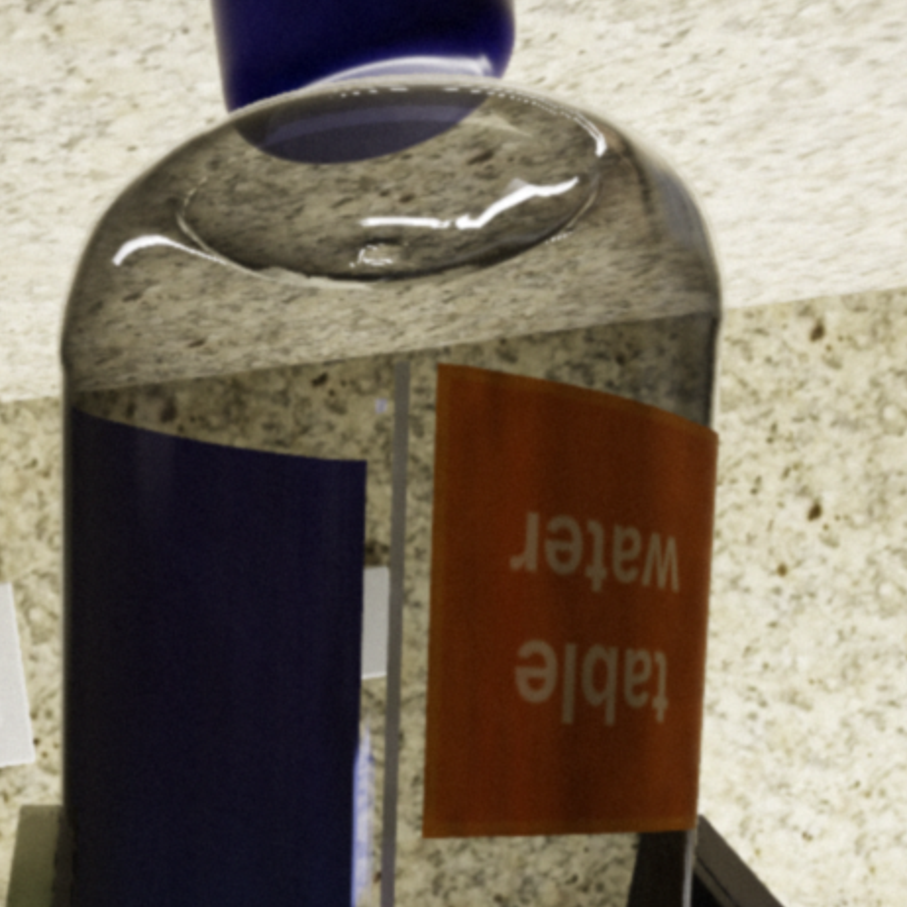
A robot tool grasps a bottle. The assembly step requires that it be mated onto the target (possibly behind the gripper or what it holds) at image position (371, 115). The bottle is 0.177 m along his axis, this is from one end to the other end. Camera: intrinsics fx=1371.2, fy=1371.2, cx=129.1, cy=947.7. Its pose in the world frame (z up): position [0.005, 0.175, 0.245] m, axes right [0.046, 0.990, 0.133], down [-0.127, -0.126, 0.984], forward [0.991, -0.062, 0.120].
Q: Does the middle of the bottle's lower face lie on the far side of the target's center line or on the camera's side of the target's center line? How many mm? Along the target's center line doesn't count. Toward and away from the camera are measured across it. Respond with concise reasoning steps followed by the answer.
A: Leading end at x=383, y=193, target at x=371, y=115
Gap along the axis ≈ 8.0 mm
Pushed straight on, it lands at x=375, y=114
Its miss has a component of 0.3 px towards the camera
Scale that way ≈ 4.16 px/mm
Offset = 0.3 / 4.16 = 0.1 mm
Answer: 0.1 mm to the camera's side
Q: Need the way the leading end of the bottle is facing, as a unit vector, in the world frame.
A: [0.00, 0.14, -0.99]
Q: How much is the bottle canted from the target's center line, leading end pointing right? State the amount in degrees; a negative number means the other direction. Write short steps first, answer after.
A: Leading end at x=383, y=193
50 mm back along its center line: x=369, y=669
If it were straight, that would be at x=433, y=665
The difference has a component of 64.2 px left
At about 9.19 px/mm, that's 64.2 / 9.19 = 7.0 mm
Its rear end leans asin(7.0 / 50) = 8° that way, so its leading end points right
Answer: 8
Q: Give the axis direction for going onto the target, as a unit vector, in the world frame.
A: [0.00, 0.00, -1.00]
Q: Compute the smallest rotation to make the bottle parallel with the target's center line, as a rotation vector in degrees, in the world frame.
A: [-8, 0, 0]
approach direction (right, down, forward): [-0.13, -0.98, -0.12]
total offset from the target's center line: 0.4 mm
